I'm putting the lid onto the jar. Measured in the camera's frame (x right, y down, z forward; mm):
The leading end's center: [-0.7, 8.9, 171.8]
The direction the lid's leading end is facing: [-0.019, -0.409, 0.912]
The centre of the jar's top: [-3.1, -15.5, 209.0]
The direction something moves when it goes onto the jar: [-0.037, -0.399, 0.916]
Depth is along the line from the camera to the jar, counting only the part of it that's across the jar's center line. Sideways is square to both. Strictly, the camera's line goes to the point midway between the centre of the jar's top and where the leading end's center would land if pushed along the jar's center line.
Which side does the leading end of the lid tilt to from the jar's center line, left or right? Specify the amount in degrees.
Right, 1 deg
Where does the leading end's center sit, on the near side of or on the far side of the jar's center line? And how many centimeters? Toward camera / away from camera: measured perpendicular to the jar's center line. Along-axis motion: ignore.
Far side, 0.75 cm
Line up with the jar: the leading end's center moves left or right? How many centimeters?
Left, 0.02 cm
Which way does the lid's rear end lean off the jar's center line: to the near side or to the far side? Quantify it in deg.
Far side, 1 deg
